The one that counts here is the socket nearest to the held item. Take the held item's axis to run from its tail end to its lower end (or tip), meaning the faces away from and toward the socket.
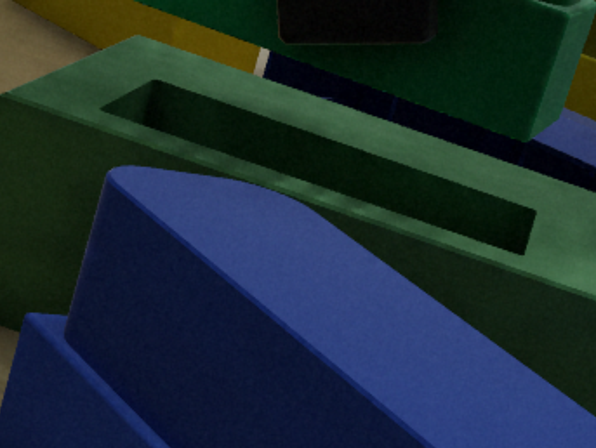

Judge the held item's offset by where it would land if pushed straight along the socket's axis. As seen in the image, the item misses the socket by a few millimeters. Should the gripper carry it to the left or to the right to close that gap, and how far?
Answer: To the right, 1.8 mm
